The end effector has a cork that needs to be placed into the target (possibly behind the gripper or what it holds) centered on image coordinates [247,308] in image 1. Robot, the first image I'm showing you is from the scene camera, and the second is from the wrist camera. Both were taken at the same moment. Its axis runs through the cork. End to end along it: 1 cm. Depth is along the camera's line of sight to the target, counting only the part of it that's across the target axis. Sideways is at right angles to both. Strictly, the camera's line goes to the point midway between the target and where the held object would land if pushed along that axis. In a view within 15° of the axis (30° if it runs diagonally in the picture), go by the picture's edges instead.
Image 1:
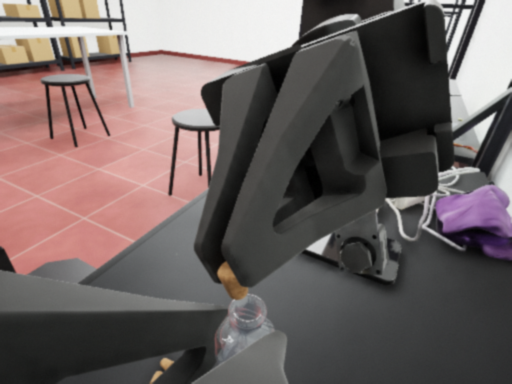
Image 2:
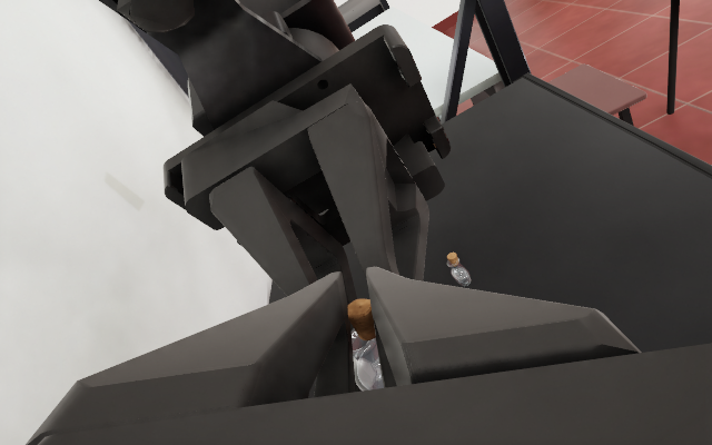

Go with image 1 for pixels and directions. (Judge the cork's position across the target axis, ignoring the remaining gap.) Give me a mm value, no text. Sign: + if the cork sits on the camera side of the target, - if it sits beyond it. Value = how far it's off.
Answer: -3.6
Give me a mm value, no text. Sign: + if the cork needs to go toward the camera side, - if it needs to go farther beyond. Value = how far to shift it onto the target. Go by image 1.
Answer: 3.6
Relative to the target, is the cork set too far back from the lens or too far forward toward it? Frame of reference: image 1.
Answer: Too far back from the lens, 3.6 mm.
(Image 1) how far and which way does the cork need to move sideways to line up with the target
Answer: 2.7 mm right
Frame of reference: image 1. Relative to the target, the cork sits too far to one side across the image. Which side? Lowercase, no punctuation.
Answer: left
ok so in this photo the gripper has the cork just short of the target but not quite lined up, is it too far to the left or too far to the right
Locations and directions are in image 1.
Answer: too far to the left
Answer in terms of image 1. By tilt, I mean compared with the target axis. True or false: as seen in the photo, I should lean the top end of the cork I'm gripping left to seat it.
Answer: False
